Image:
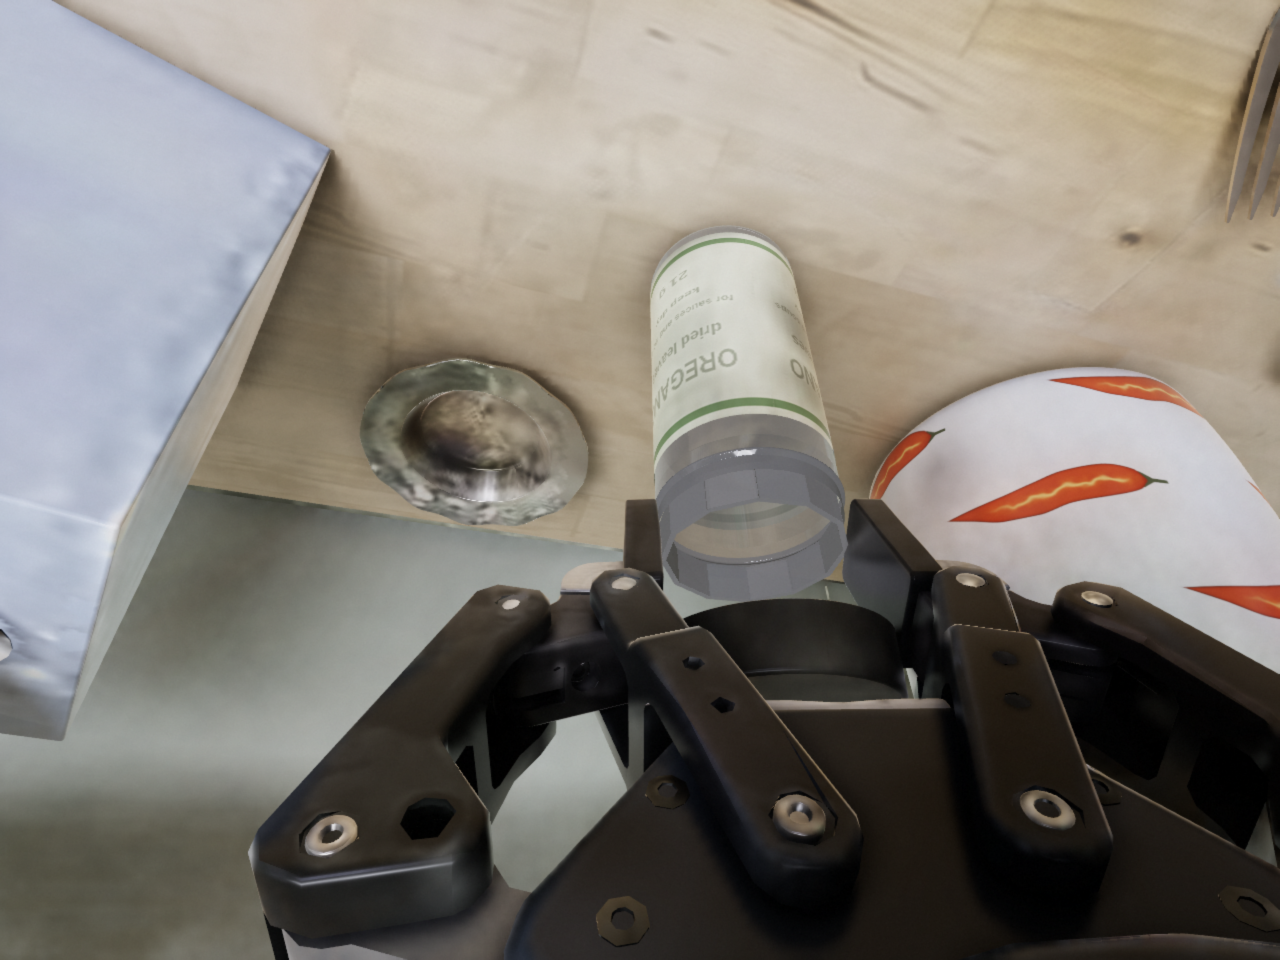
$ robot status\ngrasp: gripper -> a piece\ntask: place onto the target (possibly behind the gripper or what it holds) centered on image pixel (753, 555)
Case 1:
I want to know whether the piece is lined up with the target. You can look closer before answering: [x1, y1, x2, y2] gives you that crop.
[530, 390, 970, 830]
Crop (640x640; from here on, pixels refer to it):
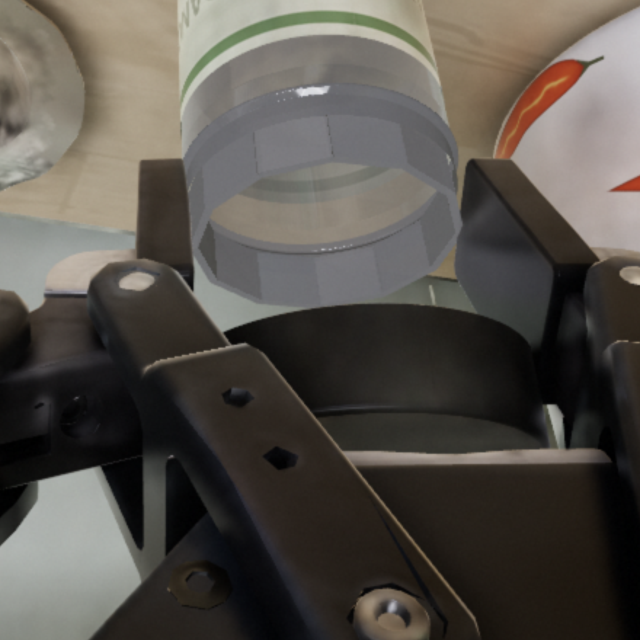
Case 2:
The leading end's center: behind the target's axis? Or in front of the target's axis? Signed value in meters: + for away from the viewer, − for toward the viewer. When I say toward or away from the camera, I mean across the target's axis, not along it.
-0.0059
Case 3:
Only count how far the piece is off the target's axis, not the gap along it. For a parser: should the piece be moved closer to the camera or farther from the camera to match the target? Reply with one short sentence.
It should be moved farther from the camera.
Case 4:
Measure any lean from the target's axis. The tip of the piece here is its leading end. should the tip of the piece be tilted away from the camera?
yes
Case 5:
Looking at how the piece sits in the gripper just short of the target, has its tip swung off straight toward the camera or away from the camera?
Its tip has swung 6.0° toward the camera.
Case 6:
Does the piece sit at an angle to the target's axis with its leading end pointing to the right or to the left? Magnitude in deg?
Right, 1.5 deg
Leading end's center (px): (349, 374)
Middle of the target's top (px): (325, 240)
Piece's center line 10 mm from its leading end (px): (358, 444)
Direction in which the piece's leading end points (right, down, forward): [-0.02, -0.84, 0.55]
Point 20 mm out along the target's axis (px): (341, 351)
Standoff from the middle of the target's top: 0.0267 m
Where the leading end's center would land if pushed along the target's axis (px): (327, 220)
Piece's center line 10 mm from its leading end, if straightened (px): (359, 441)
